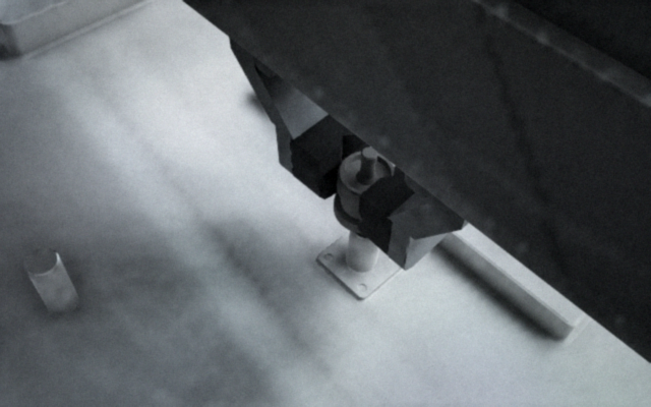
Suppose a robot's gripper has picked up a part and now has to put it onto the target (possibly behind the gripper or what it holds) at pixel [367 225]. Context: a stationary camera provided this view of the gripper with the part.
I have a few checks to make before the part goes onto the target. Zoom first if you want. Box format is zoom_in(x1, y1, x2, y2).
zoom_in(300, 100, 440, 240)
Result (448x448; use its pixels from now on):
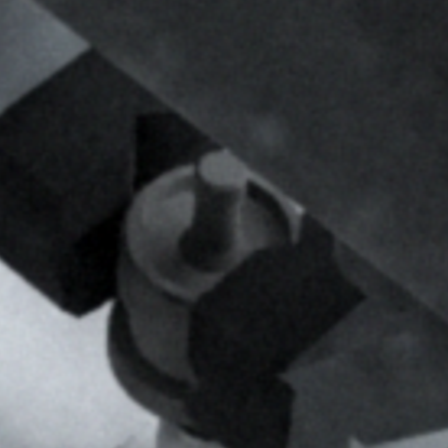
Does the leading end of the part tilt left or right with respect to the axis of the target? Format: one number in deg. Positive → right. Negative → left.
2
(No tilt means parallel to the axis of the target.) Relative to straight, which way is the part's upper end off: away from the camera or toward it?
Its upper end is off toward the camera.
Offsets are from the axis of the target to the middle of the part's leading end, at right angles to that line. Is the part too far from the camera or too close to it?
Too far from the camera, by 3.7 mm.
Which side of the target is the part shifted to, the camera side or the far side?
The far side, 3.7 mm.
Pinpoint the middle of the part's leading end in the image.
[201, 350]
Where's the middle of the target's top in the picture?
[215, 401]
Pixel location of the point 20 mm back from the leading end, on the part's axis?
[219, 188]
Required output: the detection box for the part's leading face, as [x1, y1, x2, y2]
[106, 274, 295, 430]
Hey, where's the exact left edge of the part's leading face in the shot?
[107, 335]
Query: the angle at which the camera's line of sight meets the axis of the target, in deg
36 deg
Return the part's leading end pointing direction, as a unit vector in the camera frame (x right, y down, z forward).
[-0.02, 0.57, 0.82]
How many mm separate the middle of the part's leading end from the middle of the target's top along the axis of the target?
1.3 mm
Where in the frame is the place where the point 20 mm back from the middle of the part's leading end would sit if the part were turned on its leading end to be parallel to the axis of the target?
[229, 179]
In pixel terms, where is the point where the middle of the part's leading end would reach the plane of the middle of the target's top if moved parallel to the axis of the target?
[199, 360]
